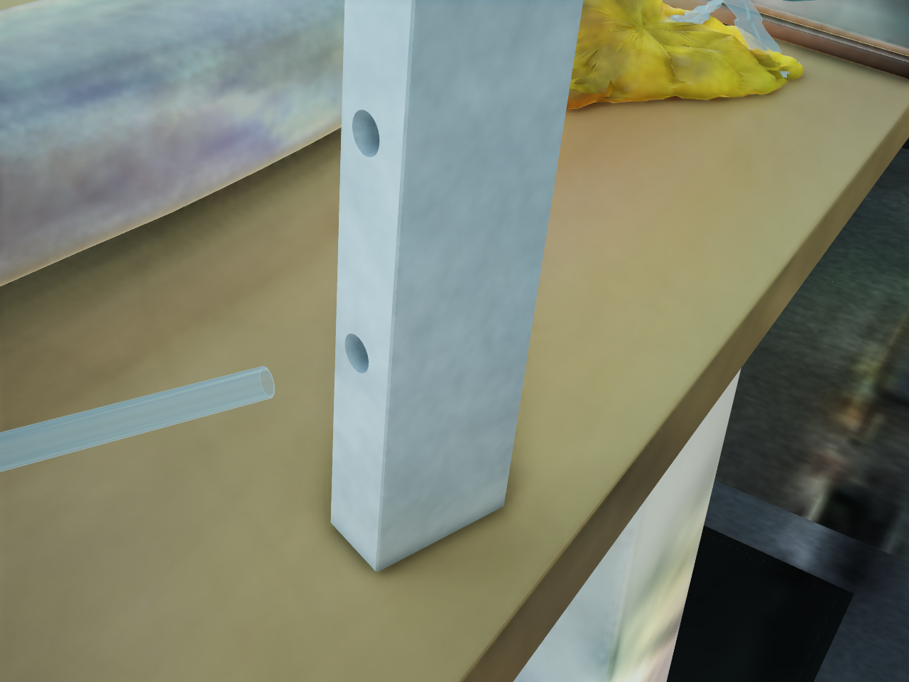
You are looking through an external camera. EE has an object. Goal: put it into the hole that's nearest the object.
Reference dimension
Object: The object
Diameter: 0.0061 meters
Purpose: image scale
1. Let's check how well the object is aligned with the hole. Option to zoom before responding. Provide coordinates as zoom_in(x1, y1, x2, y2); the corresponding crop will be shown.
zoom_in(80, 240, 450, 610)
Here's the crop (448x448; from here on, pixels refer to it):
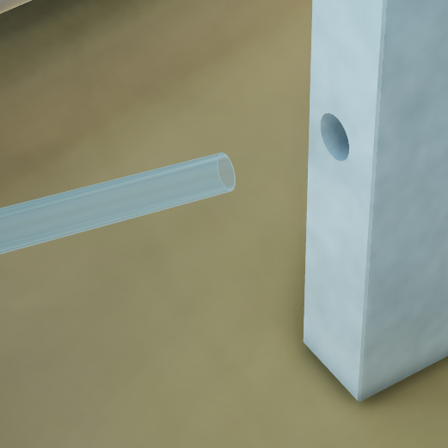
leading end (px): (226, 171)
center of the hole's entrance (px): (334, 137)
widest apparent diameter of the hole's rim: 50 px
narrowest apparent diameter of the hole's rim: 24 px
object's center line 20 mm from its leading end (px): (101, 204)
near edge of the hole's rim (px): (346, 132)
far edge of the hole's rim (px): (323, 141)
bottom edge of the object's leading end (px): (231, 191)
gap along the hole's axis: 18.8 mm
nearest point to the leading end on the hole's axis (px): (232, 175)
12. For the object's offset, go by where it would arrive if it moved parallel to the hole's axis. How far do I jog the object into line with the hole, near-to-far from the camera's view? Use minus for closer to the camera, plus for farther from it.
-1.8 mm
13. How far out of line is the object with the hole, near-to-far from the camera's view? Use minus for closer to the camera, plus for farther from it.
+1.8 mm
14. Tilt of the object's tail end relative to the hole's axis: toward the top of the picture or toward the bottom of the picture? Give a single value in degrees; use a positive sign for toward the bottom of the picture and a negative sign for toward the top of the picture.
-5
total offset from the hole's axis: 2.1 mm
